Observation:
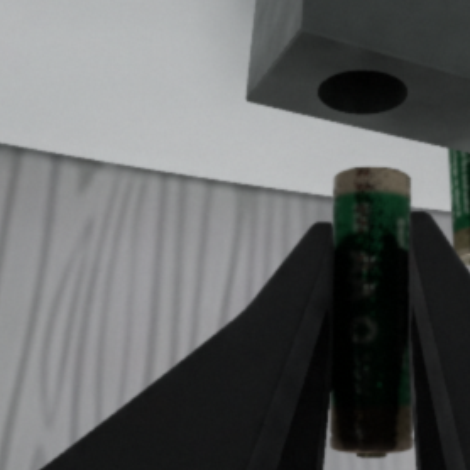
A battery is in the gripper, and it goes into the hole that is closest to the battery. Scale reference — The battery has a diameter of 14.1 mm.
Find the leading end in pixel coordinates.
(372, 175)
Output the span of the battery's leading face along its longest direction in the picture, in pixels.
77 px
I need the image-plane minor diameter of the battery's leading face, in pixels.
22 px
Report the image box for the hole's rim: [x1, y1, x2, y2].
[317, 70, 407, 114]
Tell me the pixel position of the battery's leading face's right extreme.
(410, 175)
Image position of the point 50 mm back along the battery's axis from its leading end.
(371, 455)
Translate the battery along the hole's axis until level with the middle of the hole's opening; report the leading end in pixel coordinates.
(371, 98)
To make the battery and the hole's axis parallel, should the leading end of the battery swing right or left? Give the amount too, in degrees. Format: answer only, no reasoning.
left, 1 degree
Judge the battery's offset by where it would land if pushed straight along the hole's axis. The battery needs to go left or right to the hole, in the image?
Left
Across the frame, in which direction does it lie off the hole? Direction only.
right
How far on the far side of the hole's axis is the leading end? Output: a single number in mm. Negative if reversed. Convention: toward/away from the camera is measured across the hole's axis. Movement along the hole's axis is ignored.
2.1
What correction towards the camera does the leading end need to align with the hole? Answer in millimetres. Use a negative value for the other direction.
2.1
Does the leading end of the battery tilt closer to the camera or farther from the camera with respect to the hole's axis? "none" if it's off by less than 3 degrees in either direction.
closer
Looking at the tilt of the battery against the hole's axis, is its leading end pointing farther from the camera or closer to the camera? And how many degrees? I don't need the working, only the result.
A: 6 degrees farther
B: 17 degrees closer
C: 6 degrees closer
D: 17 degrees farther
C
